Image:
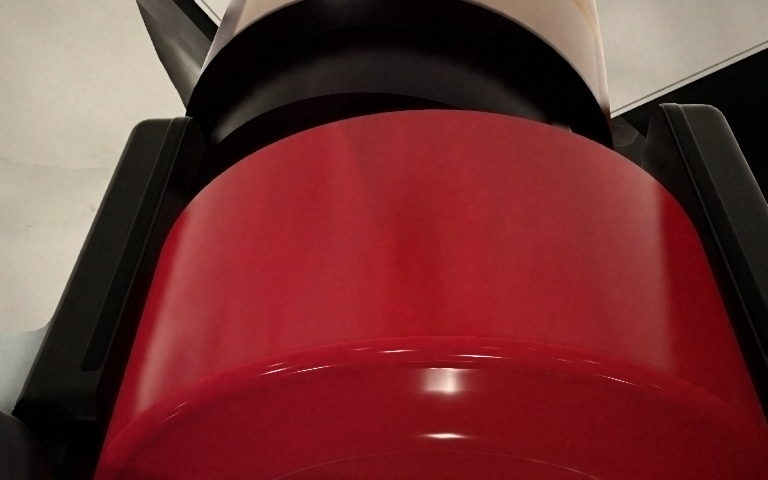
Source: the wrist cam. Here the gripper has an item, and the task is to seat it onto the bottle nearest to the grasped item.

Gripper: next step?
Tilt the item's back end 5 deg left, pivoting on its leading end. Shift the item 5.1 mm left and 3.2 mm to the far side. Then slide it straight on.
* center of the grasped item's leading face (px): (427, 323)
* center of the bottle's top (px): (383, 258)
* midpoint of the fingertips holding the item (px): (423, 169)
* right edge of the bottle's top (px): (585, 281)
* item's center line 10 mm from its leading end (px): (429, 417)
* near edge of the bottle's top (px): (397, 91)
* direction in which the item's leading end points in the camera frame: [0.02, -0.72, 0.70]
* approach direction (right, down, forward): [0.11, -0.71, 0.69]
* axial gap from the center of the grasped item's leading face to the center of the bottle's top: 10.5 mm
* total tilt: 5 deg
